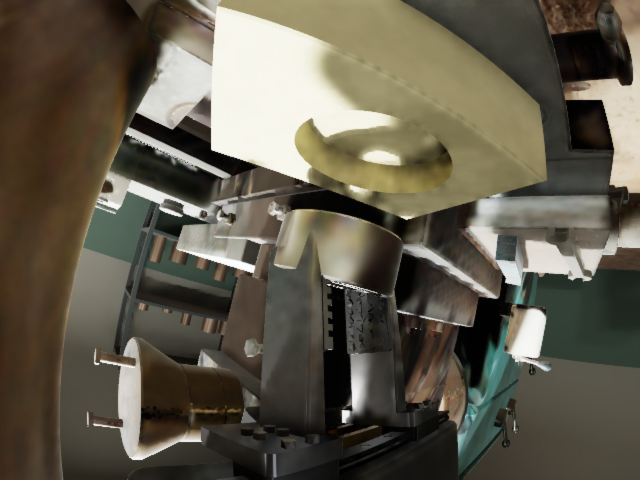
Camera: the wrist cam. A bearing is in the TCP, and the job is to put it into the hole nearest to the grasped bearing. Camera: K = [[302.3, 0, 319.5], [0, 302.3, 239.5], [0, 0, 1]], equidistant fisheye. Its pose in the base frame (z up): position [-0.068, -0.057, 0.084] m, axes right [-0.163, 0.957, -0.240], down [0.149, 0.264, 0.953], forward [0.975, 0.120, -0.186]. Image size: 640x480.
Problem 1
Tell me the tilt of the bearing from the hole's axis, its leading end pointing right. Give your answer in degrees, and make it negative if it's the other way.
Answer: +0.8
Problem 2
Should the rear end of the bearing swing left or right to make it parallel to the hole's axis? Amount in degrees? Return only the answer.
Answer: right, 0.8°
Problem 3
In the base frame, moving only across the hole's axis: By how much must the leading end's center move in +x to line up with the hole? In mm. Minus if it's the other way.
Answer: -28.8
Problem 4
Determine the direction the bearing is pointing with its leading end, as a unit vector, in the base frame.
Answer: [-0.01, 0.01, -1.00]
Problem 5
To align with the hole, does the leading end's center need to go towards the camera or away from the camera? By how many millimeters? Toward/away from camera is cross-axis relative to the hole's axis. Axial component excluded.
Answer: towards, 28.5 mm
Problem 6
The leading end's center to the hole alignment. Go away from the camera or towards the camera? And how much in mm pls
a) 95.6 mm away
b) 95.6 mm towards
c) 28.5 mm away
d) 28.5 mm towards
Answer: d
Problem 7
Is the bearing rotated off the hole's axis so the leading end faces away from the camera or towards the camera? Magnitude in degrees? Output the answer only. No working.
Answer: towards, 0.5°
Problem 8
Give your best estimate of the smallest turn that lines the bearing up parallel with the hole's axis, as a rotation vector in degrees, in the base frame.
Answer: [-1, -1, 0]
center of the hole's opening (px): (372, 160)
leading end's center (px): (343, 231)
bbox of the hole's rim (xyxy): [294, 110, 452, 193]
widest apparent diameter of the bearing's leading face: 123 px
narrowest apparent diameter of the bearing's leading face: 28 px
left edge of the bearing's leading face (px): (285, 216)
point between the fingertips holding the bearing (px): (335, 257)
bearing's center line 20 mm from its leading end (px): (331, 278)
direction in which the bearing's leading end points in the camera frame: [0.25, -0.95, 0.18]
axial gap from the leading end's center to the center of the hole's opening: 19.4 mm
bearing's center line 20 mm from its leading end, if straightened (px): (332, 278)
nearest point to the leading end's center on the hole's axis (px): (360, 213)
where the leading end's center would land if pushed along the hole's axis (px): (353, 187)
